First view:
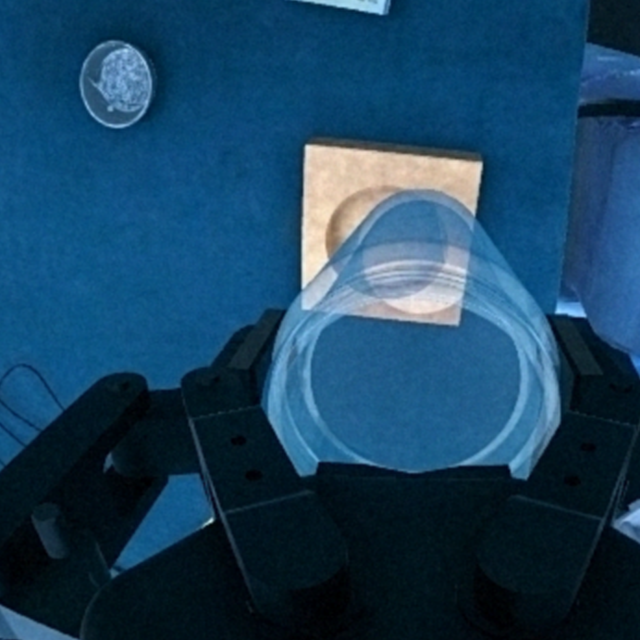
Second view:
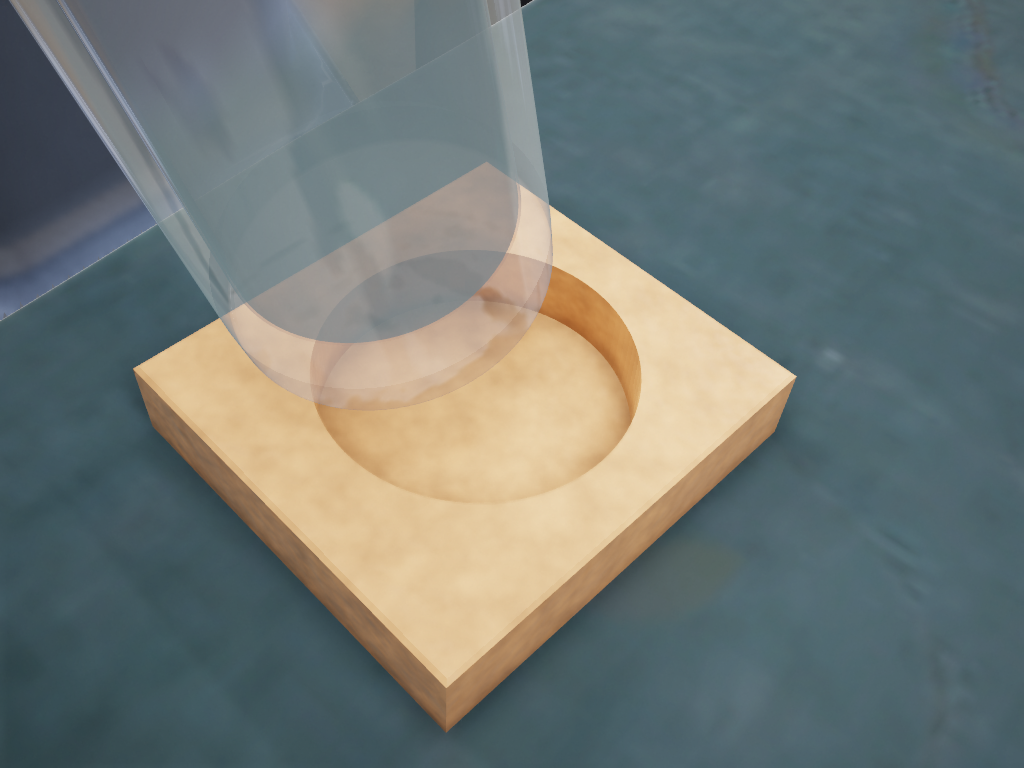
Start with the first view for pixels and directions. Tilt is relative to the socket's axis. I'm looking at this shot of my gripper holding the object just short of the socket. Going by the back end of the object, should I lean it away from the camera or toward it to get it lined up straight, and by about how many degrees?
Away from the camera, 14°

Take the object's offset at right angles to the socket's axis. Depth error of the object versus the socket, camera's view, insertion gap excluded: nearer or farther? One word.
nearer

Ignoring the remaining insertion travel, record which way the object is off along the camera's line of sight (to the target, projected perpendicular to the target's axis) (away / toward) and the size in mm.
Toward, 7.3 mm

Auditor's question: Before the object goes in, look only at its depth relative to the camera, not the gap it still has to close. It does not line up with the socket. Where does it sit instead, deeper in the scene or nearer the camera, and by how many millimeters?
Nearer the camera, 7.3 mm

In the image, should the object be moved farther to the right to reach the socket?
No
